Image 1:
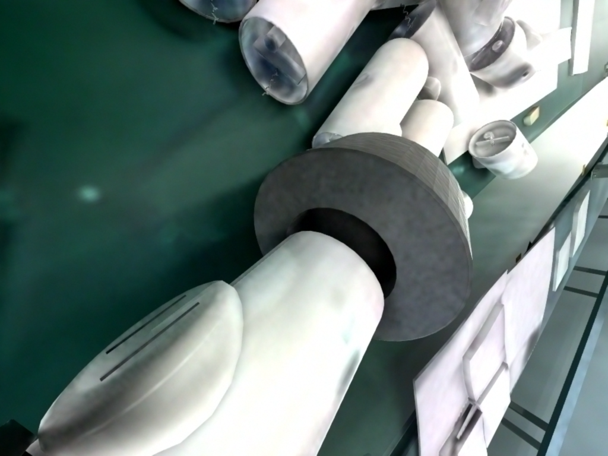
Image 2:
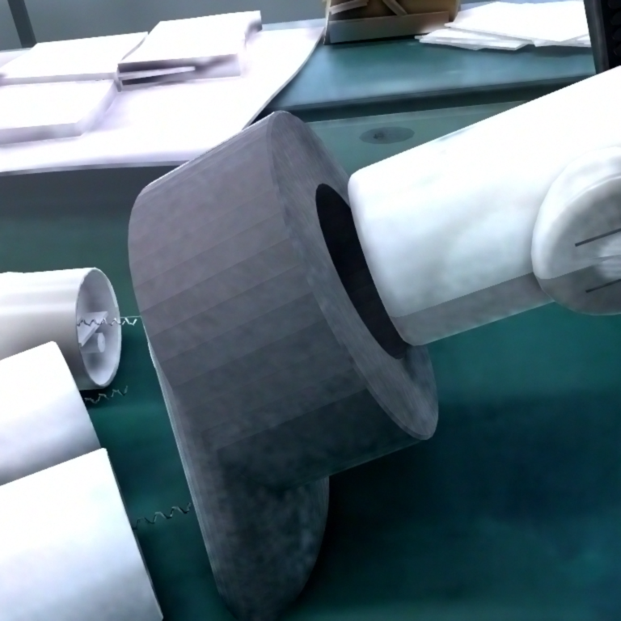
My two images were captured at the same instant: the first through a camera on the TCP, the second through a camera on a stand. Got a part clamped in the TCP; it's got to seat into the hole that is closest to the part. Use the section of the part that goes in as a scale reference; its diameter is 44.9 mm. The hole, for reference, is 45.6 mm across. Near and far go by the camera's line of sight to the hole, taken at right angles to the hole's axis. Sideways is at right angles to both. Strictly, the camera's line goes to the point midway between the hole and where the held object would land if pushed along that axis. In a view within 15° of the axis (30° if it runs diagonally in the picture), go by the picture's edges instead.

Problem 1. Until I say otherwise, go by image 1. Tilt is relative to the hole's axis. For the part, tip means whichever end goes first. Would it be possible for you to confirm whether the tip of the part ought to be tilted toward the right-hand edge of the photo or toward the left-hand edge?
It ought to be tilted toward the left-hand edge.
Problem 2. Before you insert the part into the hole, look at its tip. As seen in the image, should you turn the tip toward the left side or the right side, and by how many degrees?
The left side, 3 degrees
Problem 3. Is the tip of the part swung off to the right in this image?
Yes.
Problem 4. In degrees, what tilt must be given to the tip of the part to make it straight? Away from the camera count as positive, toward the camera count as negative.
+6°
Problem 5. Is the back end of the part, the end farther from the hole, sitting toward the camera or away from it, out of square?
Away from it
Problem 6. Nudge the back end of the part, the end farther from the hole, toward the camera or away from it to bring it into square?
Toward the camera
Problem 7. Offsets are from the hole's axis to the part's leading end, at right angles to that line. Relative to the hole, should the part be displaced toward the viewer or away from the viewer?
Toward the viewer
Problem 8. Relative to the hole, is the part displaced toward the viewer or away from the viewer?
Away from the viewer
